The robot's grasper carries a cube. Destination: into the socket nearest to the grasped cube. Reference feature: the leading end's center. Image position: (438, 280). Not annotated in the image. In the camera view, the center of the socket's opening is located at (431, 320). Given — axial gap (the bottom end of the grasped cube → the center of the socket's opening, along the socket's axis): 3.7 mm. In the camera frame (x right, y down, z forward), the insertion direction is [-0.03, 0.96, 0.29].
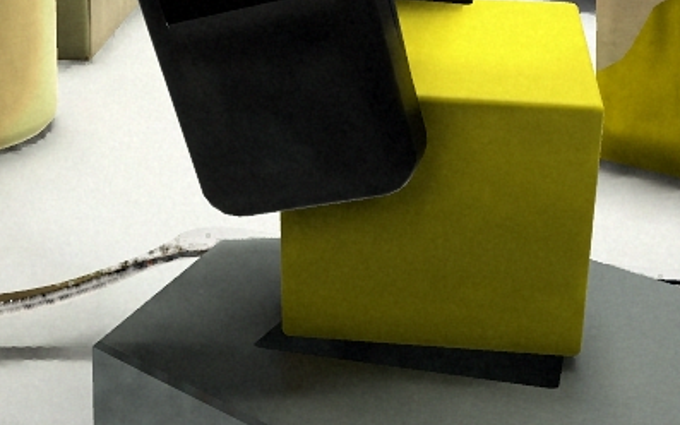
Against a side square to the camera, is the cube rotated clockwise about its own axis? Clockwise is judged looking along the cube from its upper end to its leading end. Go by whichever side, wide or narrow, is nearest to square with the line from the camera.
yes

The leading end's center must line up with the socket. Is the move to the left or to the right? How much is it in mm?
0.6 mm left

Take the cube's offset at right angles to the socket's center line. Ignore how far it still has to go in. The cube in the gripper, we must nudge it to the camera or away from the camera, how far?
To the camera, 2.9 mm.

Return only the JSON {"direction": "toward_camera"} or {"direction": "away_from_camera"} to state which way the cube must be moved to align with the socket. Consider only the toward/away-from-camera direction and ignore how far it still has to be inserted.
{"direction": "toward_camera"}

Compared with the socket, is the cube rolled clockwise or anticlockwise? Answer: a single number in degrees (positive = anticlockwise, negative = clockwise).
9

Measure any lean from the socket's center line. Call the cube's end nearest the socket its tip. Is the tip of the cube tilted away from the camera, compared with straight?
Yes

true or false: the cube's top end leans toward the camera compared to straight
true

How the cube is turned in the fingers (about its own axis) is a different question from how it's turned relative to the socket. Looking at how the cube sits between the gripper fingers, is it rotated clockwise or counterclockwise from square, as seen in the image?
Counterclockwise

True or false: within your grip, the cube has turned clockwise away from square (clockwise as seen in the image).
False

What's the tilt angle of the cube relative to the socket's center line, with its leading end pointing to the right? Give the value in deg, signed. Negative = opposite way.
1
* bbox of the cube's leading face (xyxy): [285, 215, 577, 359]
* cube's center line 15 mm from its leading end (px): (443, 161)
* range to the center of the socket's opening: 16.6 cm
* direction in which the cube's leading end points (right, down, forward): [0.00, 0.88, 0.48]
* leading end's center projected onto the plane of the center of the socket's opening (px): (436, 311)
